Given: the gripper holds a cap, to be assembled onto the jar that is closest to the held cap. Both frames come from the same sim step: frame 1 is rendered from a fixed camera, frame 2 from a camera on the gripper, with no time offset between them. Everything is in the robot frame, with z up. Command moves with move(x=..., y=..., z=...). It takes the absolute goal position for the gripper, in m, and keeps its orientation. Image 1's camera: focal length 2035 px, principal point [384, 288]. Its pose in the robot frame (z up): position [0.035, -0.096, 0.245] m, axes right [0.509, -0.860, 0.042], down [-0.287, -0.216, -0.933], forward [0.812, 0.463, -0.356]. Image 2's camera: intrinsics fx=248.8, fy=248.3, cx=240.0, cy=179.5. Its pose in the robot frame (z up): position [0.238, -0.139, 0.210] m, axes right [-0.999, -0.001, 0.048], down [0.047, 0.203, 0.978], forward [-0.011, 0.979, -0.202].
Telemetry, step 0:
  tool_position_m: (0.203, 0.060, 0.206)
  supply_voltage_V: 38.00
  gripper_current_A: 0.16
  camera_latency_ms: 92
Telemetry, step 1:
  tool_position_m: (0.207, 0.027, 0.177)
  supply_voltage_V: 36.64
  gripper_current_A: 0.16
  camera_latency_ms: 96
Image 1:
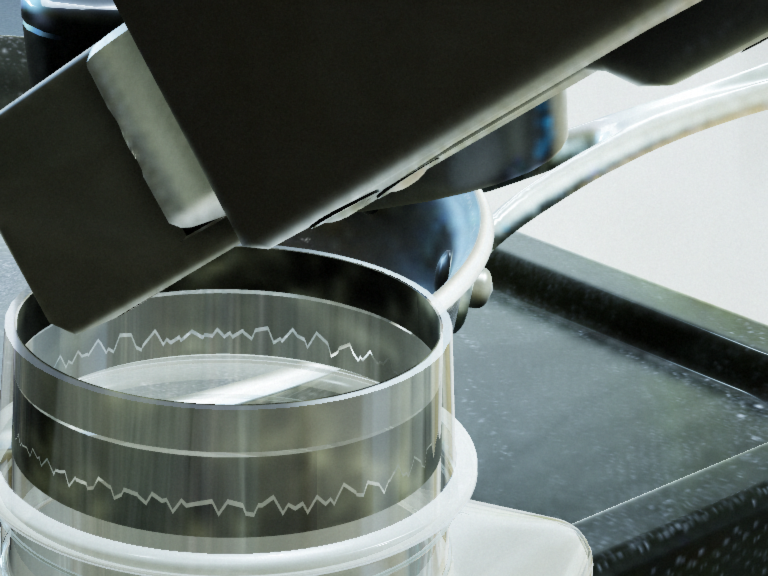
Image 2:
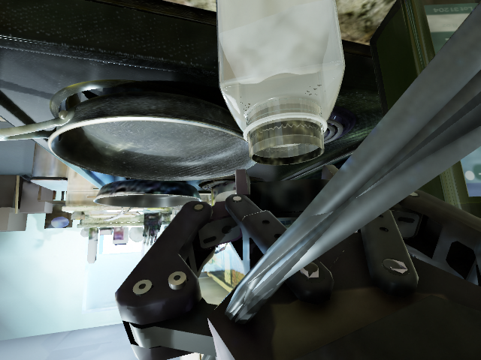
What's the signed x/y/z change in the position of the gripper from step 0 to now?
(0.004, -0.033, -0.029)
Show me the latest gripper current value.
0.16 A
